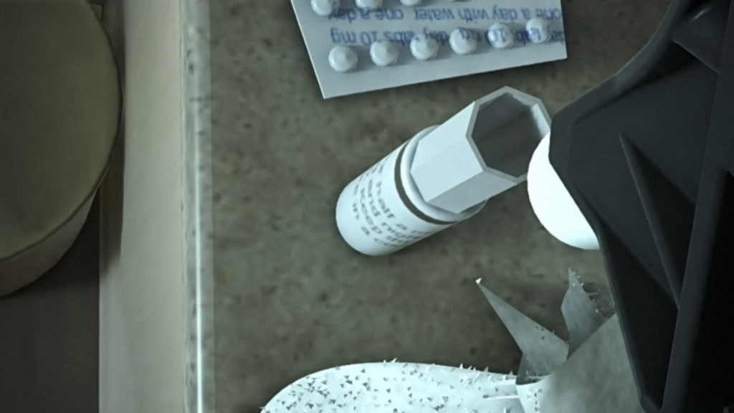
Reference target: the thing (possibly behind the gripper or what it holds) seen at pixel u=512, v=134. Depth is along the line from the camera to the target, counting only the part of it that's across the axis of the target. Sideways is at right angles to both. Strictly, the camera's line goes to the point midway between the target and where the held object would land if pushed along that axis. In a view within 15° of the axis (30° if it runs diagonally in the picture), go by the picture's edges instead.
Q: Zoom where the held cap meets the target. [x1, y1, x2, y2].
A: [324, 0, 734, 410]
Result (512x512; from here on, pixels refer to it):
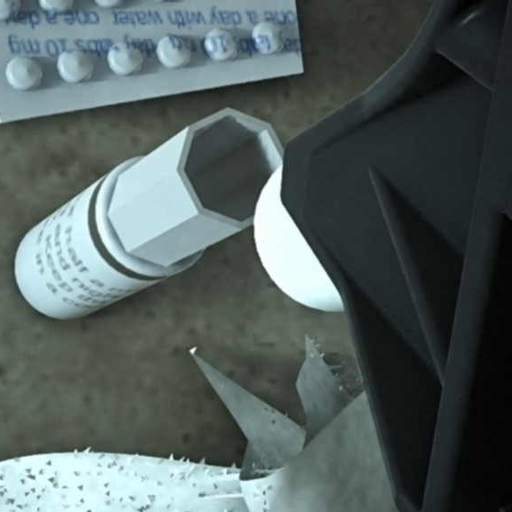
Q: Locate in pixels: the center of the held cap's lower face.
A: (324, 232)
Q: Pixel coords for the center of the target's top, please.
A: (234, 167)
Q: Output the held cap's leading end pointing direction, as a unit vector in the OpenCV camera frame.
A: [-0.28, 0.15, 0.95]
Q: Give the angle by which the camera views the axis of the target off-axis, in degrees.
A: 26.7°
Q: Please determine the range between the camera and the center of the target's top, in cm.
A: 29.9 cm
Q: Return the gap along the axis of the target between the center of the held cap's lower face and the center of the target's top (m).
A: 0.0203 m
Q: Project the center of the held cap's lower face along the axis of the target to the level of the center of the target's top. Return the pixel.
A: (278, 252)
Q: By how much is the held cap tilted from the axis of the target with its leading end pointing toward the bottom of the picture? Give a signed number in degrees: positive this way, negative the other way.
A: -1.4
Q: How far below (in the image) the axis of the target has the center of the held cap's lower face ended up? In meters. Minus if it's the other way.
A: 0.0187
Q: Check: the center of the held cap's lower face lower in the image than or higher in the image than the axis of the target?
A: lower
